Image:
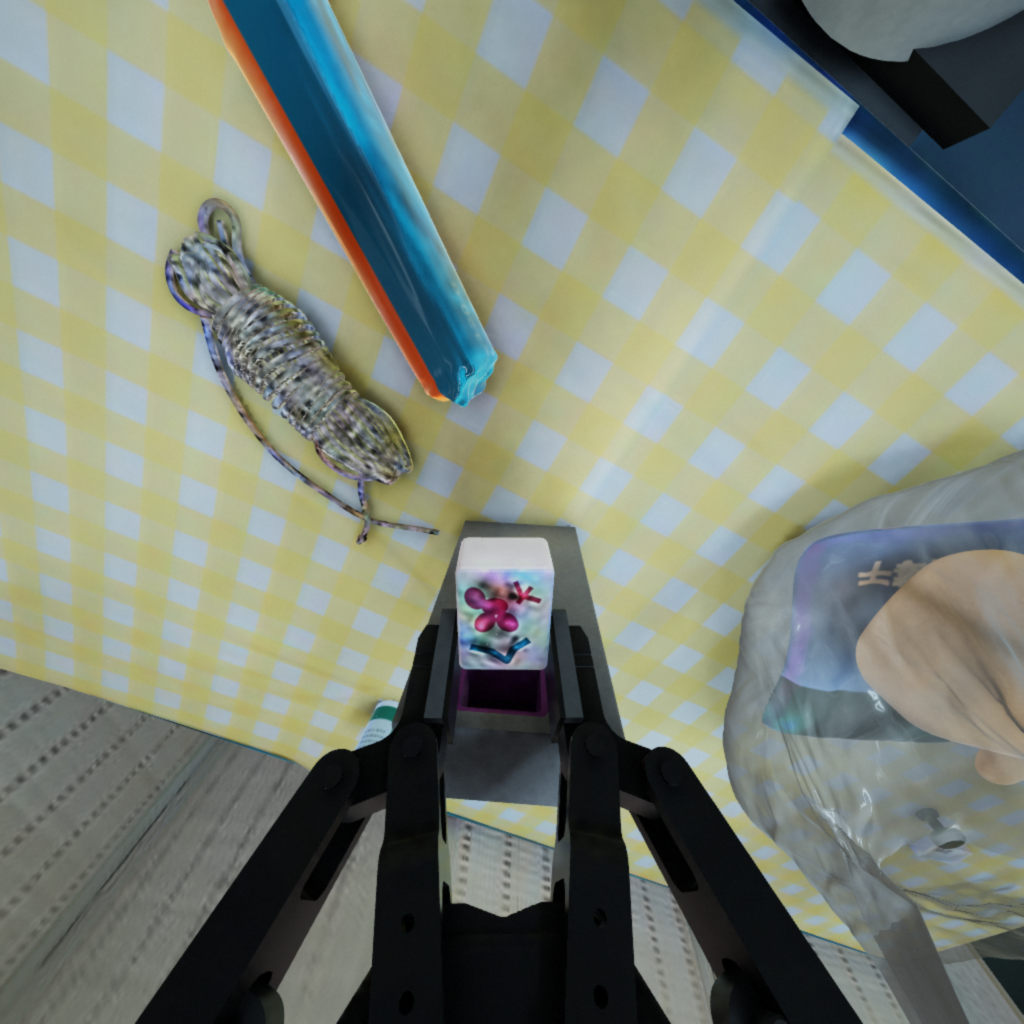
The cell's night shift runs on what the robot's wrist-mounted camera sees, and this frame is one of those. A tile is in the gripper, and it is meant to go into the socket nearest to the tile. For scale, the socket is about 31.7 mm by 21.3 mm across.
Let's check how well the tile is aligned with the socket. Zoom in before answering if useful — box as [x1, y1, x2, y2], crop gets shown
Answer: [350, 440, 660, 750]
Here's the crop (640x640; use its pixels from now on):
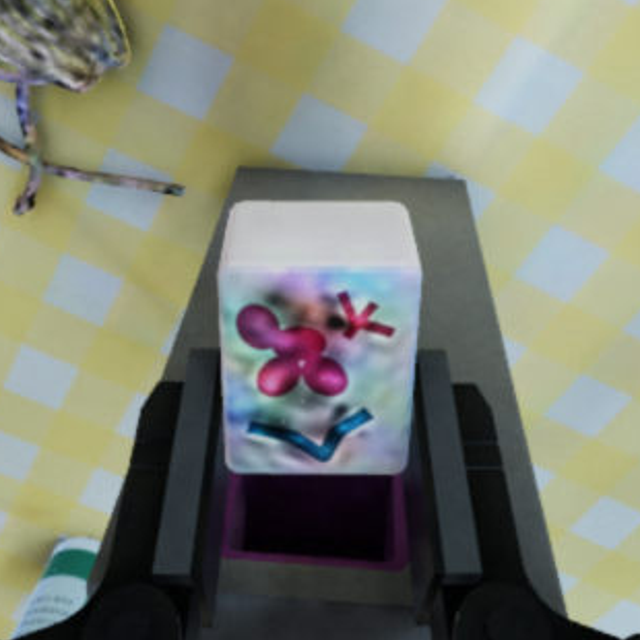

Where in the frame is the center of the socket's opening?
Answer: (314, 506)

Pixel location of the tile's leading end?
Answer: (316, 431)

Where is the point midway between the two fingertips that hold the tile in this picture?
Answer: (317, 406)

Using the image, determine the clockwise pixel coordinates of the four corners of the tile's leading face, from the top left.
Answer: (236, 389), (394, 391), (406, 479), (225, 478)

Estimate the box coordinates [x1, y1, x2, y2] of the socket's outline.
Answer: [225, 457, 395, 562]

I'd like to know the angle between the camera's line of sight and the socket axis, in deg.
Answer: 38

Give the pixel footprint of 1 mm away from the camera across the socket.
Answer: 4.4

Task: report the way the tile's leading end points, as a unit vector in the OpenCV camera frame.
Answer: [-0.04, 0.90, 0.43]

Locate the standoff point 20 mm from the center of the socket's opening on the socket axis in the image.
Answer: (317, 433)

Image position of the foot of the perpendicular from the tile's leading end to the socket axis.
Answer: (318, 416)

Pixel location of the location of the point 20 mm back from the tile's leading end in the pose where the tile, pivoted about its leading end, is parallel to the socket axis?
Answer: (320, 345)

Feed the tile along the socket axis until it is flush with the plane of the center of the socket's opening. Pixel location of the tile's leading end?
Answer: (312, 522)

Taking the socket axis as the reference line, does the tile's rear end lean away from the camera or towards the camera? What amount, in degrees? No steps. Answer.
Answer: 0°

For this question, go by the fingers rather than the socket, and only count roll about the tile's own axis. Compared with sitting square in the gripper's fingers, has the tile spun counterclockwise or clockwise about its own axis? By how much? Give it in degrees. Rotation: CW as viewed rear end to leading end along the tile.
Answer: 0°

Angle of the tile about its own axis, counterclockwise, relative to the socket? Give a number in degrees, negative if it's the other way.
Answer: +4

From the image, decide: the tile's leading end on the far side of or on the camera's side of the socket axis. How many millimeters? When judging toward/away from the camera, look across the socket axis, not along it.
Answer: 3.6 mm to the camera's side

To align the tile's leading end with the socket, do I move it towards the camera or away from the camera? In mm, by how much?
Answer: 3.6 mm away
